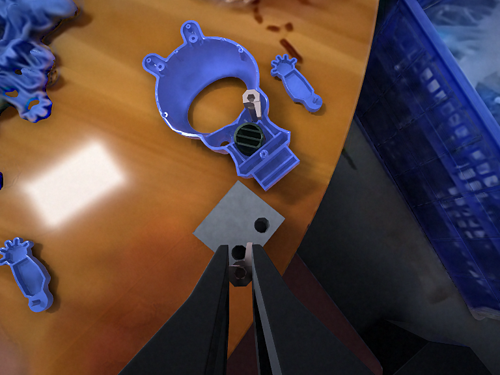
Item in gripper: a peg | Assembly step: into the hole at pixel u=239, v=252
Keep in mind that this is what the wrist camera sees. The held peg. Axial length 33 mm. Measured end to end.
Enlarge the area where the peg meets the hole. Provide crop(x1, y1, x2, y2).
crop(180, 210, 280, 310)
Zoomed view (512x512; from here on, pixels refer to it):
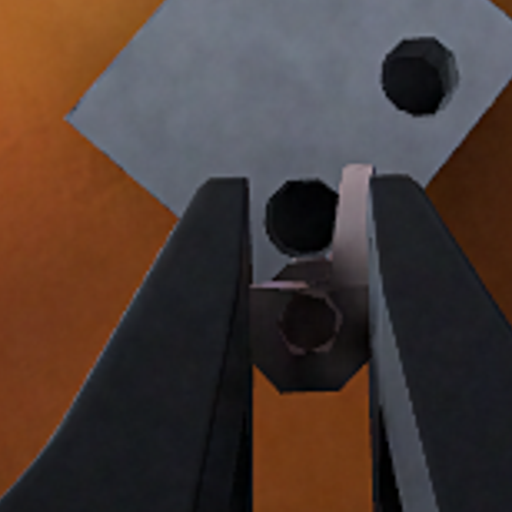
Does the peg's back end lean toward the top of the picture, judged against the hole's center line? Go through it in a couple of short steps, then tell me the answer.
Leading end at (310, 292)
30 mm back along its center line: (310, 305)
If it were straight, that would be at (306, 317)
The difference has a component of 11.7 px toward the top of the picture
At about 14.95 px/mm, that's 11.7 / 14.95 = 0.8 mm
Its back end leans asin(0.8 / 30) = 2° that way, so its leading end points toward the bottom of the picture
=> Yes
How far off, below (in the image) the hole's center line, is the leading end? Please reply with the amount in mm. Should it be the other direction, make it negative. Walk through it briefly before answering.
Leading end at (310, 292), hole at (305, 218)
Gap along the axis ≈ 5.3 mm
Pushed straight in, it lands at (310, 289)
Its miss has a component of 71.2 px toward the bottom of the picture
Scale that way ≈ 11.21 px/mm
Offset = 71.2 / 11.21 = 6.4 mm
=> 6.4
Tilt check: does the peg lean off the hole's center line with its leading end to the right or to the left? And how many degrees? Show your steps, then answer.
Leading end at (310, 292)
30 mm back along its center line: (310, 305)
If it were straight, that would be at (306, 317)
The difference has a component of 3.9 px to the right
At about 14.36 px/mm, that's 3.9 / 14.36 = 0.3 mm
Its back end leans asin(0.3 / 30) = 1° that way, so its leading end points to the left
=> Left, 1°
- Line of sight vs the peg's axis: 2°
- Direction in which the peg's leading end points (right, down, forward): [-0.03, 0.23, 0.97]
